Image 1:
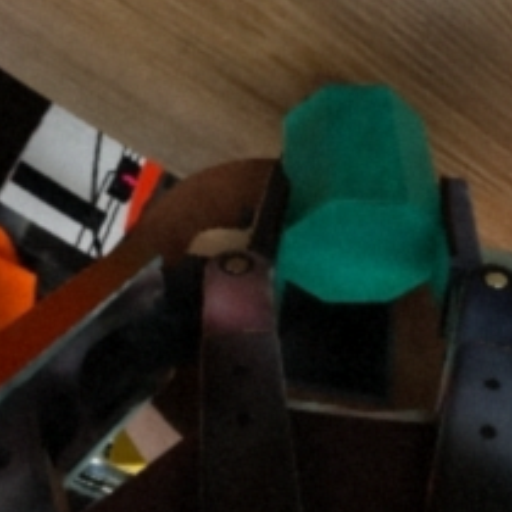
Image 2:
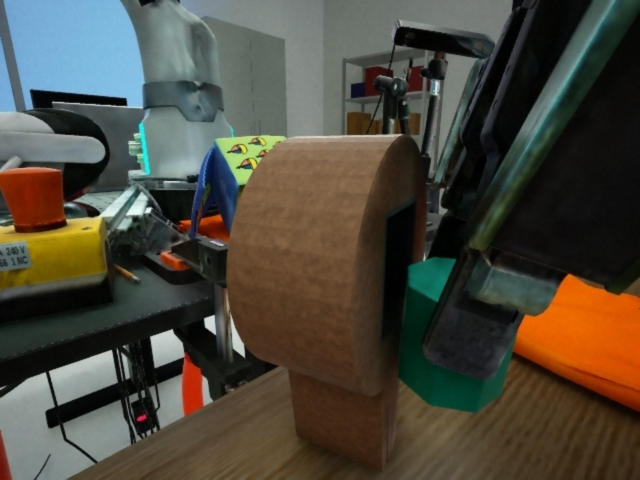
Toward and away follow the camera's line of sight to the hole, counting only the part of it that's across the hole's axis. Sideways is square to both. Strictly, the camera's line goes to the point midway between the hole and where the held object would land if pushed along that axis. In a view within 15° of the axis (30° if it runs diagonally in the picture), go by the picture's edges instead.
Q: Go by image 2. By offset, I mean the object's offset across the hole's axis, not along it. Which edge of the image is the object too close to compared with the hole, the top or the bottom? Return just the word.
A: bottom
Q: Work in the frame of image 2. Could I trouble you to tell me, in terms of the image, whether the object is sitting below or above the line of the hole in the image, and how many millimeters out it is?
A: Below, 21.5 mm
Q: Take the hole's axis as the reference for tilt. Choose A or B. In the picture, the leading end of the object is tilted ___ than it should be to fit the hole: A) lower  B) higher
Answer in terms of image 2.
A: A
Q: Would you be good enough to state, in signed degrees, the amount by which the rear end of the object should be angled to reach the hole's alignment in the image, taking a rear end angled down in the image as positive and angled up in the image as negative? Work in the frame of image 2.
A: +4.2°
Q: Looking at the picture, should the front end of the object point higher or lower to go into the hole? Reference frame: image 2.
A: higher
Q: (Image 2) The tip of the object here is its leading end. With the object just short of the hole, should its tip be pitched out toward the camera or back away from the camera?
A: Back away from the camera
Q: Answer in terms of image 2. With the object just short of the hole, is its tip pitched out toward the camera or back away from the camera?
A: Out toward the camera
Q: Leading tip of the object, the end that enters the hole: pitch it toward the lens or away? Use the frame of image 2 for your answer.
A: Away
